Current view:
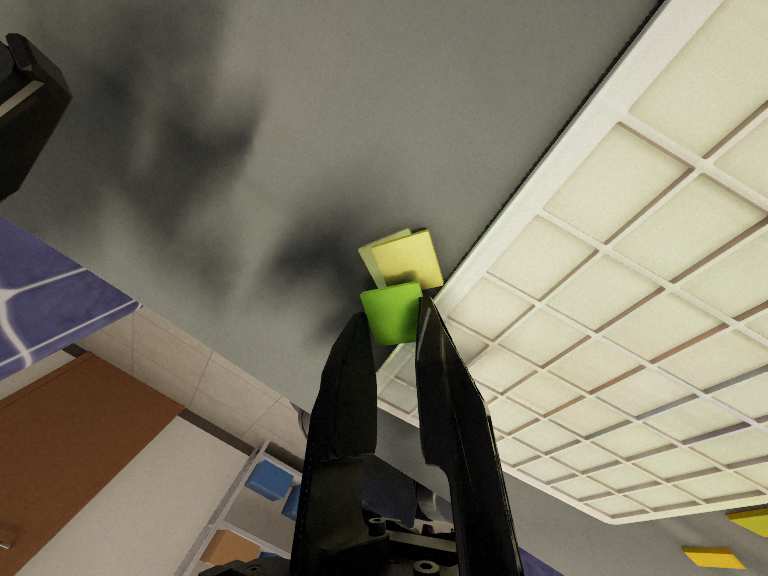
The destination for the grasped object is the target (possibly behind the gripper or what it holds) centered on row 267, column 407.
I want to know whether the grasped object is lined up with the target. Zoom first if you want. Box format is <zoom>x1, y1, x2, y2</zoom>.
<zoom>280, 190, 470, 380</zoom>
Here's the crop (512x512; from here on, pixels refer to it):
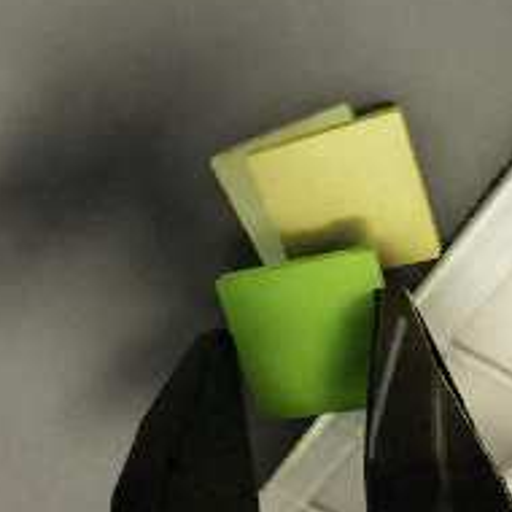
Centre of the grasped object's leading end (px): (315, 334)
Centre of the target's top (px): (343, 207)
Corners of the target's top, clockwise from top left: (243, 156), (399, 109), (442, 258), (297, 287)
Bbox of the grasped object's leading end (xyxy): [220, 243, 413, 412]
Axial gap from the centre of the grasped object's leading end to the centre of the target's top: 13.1 mm
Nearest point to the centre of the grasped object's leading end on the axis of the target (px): (331, 244)
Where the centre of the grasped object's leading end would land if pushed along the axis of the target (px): (328, 291)
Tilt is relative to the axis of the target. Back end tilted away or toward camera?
toward
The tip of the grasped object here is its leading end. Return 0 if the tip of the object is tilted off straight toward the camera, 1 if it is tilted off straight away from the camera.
1
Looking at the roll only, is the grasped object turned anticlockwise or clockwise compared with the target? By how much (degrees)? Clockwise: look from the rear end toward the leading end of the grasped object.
1.5° clockwise
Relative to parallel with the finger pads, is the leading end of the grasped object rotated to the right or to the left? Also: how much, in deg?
Unclear from this view: probably between 26.0° left and 8.0° right. I'd look again from closer, or from another side.
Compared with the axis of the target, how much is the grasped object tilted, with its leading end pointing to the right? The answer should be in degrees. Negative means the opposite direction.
5.4
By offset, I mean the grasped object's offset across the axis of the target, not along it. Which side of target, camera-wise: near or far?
Far.
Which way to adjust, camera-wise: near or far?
Near.
